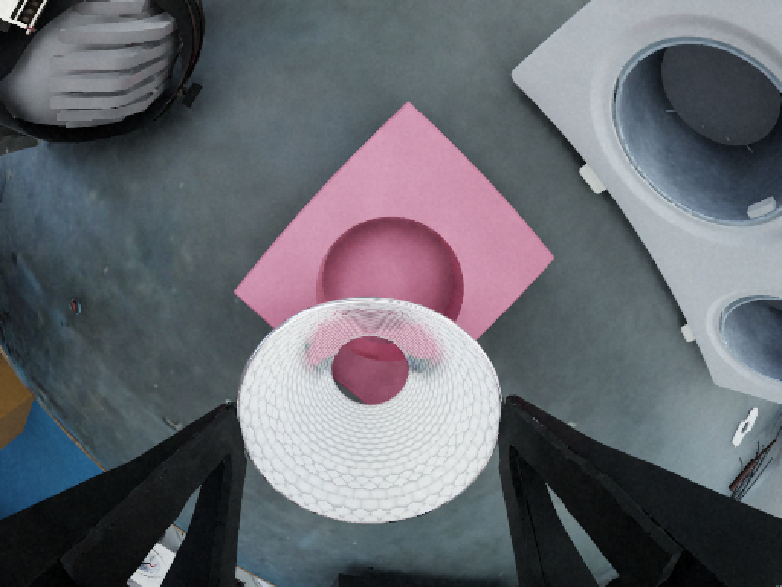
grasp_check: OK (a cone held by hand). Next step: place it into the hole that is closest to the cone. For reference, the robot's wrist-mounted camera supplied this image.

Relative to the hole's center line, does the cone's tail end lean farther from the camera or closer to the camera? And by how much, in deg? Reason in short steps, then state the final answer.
Leading end at (370, 371)
30 mm back along its center line: (369, 412)
If it were straight, that would be at (370, 415)
The difference has a component of 3.0 px closer to the camera
At about 2.87 px/mm, that's 3.0 / 2.87 = 1.0 mm
Its tail end leans asin(1.0 / 30) = 2° that way, so its leading end points farther from the camera
=> closer, 2°

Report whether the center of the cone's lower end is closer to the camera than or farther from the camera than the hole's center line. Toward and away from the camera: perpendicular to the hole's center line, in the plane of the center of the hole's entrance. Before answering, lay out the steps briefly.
Leading end at (370, 371), hole at (390, 292)
Gap along the axis ≈ 5.8 mm
Pushed straight in, it lands at (370, 364)
Its miss has a component of 70.3 px farther from the camera
Scale that way ≈ 2.56 px/mm
Offset = 70.3 / 2.56 = 27.5 mm
=> farther

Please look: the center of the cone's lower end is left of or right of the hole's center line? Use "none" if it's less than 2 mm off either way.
left
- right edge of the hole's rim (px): (464, 285)
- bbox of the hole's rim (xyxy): [315, 216, 463, 361]
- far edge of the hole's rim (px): (396, 361)
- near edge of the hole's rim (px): (384, 216)
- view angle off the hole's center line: 14°
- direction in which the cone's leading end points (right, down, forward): [-0.05, -0.20, 0.98]
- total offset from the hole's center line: 29.2 mm
